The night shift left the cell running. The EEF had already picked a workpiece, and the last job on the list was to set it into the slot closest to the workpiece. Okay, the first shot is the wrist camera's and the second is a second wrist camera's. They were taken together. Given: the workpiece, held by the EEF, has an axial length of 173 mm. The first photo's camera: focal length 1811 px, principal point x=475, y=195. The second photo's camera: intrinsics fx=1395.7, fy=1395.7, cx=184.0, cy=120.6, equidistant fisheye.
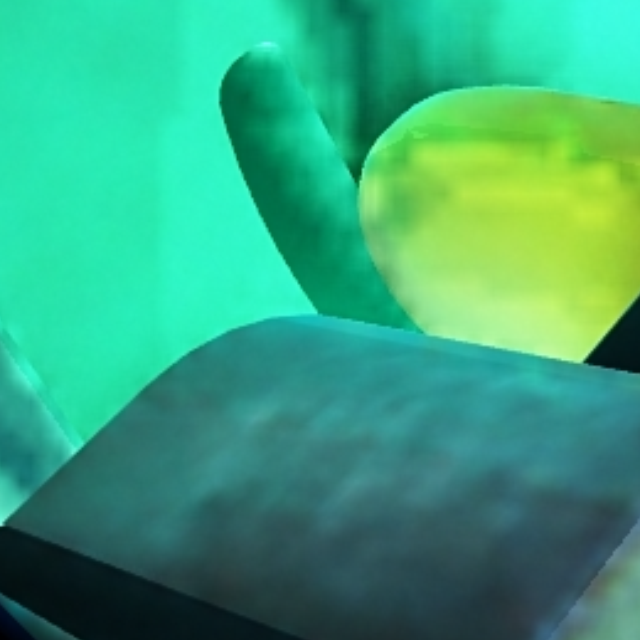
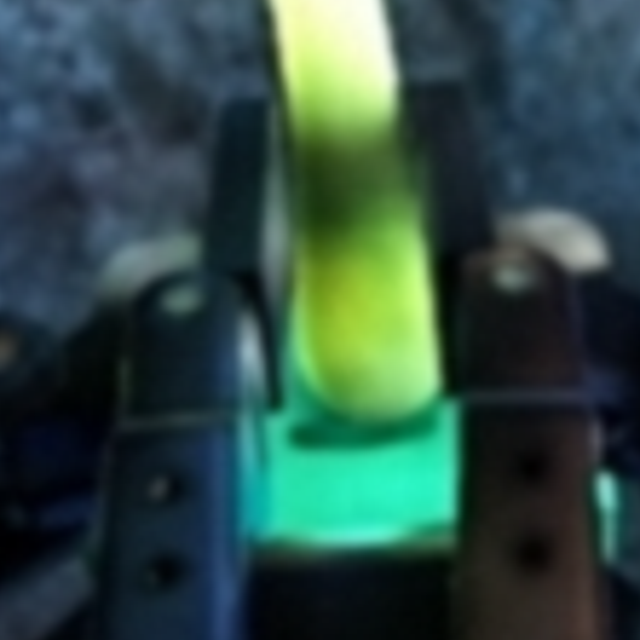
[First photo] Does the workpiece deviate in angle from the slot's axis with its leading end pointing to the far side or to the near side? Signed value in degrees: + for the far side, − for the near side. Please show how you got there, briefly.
If it were straight, the workpiece would be seen about 39° from end-on
It's seen about 37° from end-on
Its back end leans 39 - 37 = 2° to the near side, so its leading end points to the far side
Answer: +2
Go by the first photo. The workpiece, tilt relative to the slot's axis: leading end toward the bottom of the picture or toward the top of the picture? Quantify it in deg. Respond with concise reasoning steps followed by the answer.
Leading end at x=403, y=252
10 mm back along its center line: x=515, y=270
If it were straight, that would be at x=520, y=274
The difference has a component of 3.2 px toward the top of the picture
At about 18.94 px/mm, that's 3.2 / 18.94 = 0.2 mm
Its back end leans asin(0.2 / 10) = 1° that way, so its leading end points toward the bottom of the picture
Answer: down, 1°
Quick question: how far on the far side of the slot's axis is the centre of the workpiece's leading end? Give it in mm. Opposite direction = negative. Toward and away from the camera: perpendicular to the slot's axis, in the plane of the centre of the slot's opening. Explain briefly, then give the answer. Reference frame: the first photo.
The first photo: leading end at x=403, y=252, slot at x=328, y=235
The second photo: leading end at x=385, y=412, slot at x=362, y=434
Let g be the gap along the axis, d the offset away from the first photo's camera, and s the offset downward in the first photo
s ≈ 0.2 mm
In the first photo it looks 4.4 mm out along the axis: 0.6 g + 0.8 d = 4.4
In the second photo it looks 3.8 mm across the axis (right is positive): 0.77 d + 0.64 s = 3.8
Solving: g = 1.0 mm, d = 4.8 mm
Answer: +4.8
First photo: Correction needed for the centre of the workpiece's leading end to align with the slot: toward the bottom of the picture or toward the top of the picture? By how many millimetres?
up, 0.2 mm
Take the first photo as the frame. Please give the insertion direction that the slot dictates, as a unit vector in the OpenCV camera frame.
[-0.65, -0.09, 0.75]
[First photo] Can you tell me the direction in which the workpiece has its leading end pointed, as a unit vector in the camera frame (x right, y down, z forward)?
[-0.62, -0.07, 0.78]
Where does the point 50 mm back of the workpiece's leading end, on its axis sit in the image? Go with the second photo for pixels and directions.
x=336, y=155
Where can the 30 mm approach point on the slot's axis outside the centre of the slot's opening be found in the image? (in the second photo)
x=342, y=288
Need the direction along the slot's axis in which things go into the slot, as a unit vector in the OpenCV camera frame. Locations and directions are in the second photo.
[0.17, 0.81, 0.56]
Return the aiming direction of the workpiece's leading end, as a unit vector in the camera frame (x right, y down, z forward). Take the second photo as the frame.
[0.22, 0.79, 0.57]
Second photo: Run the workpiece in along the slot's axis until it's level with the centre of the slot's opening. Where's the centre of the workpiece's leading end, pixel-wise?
x=385, y=416
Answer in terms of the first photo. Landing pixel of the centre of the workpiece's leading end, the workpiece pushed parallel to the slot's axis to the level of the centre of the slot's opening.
x=393, y=250
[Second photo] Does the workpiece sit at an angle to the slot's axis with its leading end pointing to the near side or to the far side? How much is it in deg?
far side, 1°
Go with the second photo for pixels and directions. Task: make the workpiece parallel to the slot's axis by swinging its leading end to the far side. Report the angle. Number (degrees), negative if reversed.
-1
